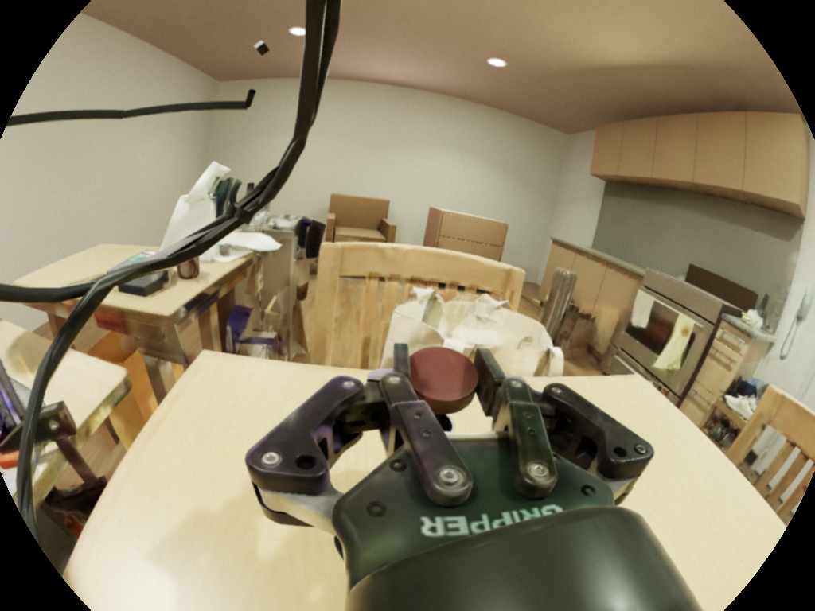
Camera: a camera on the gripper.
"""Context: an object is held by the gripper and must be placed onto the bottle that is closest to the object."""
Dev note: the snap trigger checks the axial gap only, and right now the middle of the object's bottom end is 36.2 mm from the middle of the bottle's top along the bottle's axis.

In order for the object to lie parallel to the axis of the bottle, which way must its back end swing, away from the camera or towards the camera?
Away
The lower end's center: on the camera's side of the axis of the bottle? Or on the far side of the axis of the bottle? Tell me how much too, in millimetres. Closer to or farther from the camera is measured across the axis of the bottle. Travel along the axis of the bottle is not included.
7.8 mm to the camera's side
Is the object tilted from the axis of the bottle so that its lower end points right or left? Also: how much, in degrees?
0.2 degrees right
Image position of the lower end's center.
(438, 384)
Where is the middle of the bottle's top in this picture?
(428, 422)
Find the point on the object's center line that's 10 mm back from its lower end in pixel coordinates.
(441, 372)
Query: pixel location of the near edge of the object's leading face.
(430, 413)
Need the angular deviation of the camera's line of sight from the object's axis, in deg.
42.0
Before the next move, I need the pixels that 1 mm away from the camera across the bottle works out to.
1.0
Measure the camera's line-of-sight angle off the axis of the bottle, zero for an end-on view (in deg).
48.3
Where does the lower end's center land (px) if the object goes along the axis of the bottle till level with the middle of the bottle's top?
(426, 429)
